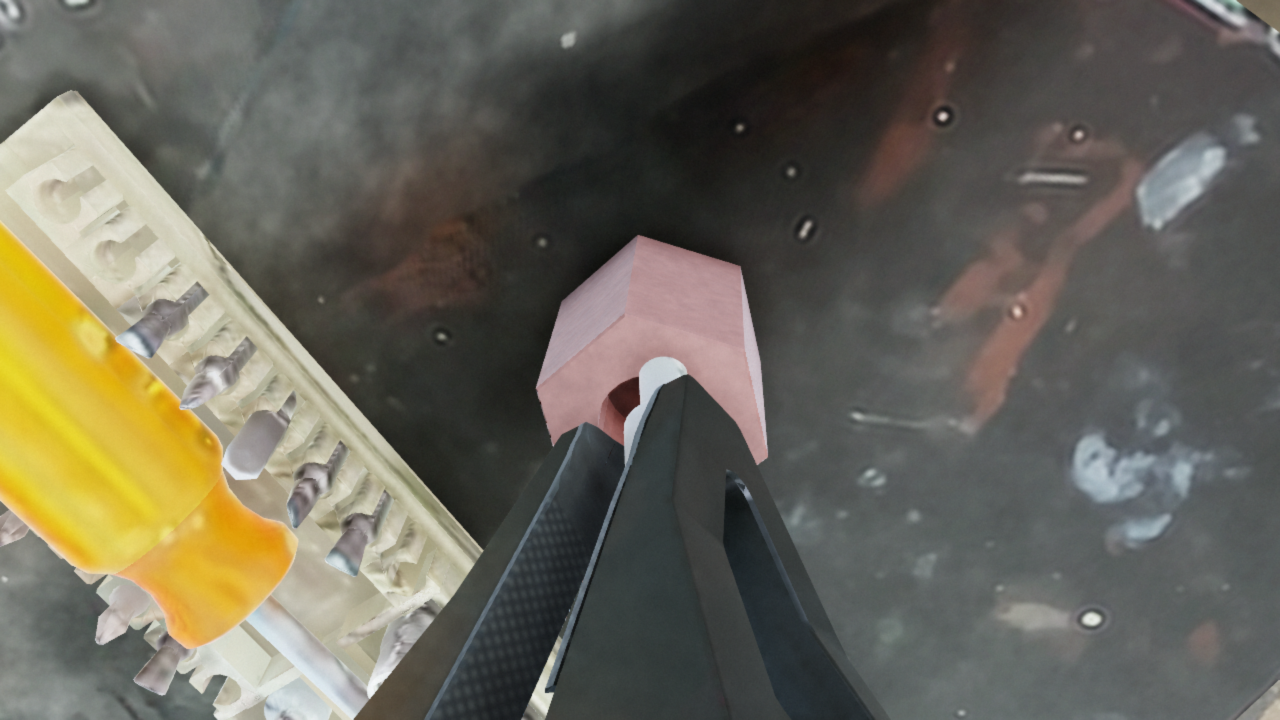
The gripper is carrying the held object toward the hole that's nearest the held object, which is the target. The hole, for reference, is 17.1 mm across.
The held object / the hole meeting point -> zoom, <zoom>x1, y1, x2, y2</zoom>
<zoom>370, 120, 850, 600</zoom>
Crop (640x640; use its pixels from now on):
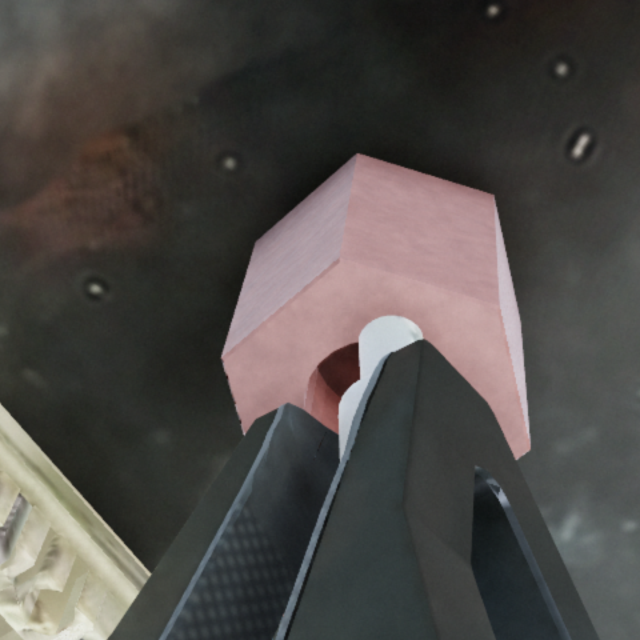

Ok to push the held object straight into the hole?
Not yet. Swing the held object's rear end 6 deg to the left and 16 deg toward the viewer, pivoting on its leading end. Move the held object 12.8 mm away from the viewer. Then push it straight in.

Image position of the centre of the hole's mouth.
(376, 406)

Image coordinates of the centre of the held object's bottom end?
(390, 337)

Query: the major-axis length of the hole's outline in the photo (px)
147 px

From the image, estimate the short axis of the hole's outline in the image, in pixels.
129 px

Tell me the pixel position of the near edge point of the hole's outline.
(382, 340)

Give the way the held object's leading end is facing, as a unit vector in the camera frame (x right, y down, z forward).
[-0.03, -0.66, 0.75]

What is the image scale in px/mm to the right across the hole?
8.6

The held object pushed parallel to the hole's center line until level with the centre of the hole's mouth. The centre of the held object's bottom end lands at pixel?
(393, 307)
